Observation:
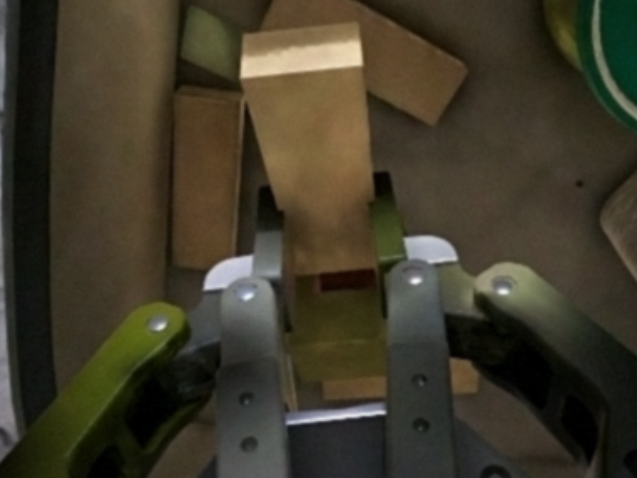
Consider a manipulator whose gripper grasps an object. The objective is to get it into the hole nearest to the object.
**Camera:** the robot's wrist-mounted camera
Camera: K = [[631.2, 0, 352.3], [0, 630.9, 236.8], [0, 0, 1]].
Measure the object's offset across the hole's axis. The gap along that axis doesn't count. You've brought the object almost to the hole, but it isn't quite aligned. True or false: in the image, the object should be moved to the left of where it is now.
False
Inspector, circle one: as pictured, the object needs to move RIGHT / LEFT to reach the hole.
Right
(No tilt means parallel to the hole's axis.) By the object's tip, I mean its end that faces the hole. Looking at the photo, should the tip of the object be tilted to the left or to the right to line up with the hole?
To the left.
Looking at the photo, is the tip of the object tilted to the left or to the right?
To the right.
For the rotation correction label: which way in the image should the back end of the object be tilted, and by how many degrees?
Right, 2°
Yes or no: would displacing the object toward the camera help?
No
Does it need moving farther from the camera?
Yes.
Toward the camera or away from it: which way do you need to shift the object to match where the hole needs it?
Away
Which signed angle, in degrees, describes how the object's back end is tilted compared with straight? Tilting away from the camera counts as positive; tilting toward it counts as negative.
+7°
